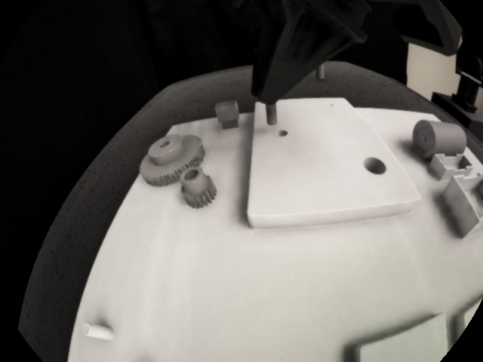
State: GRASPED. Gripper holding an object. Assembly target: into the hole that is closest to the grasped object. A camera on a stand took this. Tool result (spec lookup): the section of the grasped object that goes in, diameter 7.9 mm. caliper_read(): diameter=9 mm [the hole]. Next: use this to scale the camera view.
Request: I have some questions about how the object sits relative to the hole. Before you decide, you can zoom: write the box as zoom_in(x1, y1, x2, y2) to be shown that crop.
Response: zoom_in(230, 70, 330, 170)
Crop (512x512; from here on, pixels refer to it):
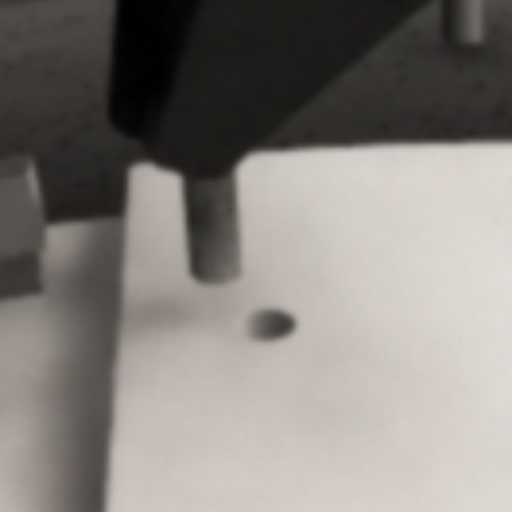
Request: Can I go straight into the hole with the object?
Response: Not yet. Shift the object 6.9 mm to the right and 3.7 mm nearer to the camera. Then push it straight in.
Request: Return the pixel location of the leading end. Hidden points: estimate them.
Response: [215, 273]
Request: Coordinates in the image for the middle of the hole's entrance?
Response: [265, 324]
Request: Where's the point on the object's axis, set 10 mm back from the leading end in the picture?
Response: [211, 213]
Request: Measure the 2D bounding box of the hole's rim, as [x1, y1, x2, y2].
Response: [236, 309, 294, 339]
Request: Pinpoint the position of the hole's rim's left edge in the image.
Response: [236, 325]
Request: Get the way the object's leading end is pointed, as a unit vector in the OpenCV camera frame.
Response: [0.15, 0.71, 0.69]
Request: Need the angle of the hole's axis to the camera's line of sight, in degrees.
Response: 59°
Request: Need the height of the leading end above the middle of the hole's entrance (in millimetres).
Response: 7.4 mm
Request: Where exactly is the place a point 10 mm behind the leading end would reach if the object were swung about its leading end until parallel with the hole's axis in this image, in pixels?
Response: [209, 213]
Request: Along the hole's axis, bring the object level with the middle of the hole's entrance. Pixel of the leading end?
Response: [220, 315]
